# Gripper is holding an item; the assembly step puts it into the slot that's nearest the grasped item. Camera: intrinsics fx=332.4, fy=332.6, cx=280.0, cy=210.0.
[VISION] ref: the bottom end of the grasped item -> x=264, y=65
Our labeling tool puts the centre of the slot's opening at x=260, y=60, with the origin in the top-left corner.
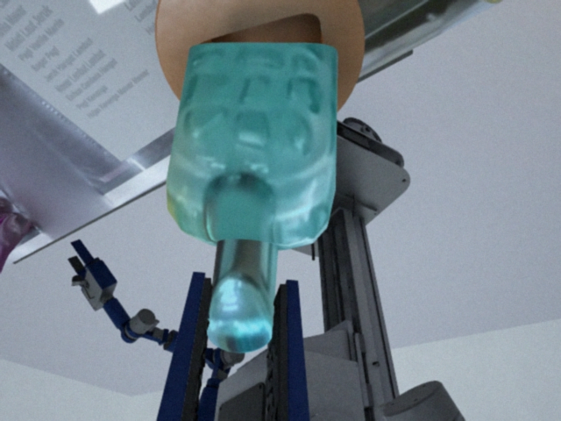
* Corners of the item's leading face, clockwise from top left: x=185, y=39, x=339, y=40, x=332, y=87, x=205, y=85
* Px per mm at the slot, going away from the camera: 2.0
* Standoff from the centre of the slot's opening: 24.4 mm
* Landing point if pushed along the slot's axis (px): x=267, y=42
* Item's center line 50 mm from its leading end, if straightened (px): x=257, y=134
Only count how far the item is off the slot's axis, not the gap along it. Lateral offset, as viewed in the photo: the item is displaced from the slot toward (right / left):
Right
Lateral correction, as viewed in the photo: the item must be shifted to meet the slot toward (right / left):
Left
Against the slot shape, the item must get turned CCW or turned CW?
CCW
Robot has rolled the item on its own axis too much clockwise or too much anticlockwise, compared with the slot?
clockwise
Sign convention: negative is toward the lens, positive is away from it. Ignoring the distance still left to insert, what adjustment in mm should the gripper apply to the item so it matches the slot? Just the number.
8.9
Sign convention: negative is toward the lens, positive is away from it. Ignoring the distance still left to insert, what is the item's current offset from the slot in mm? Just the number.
-8.9
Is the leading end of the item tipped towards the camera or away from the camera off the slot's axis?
Towards
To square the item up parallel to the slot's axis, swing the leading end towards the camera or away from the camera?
Away
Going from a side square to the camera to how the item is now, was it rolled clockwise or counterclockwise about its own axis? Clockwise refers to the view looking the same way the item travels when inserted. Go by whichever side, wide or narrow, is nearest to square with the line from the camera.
Counterclockwise
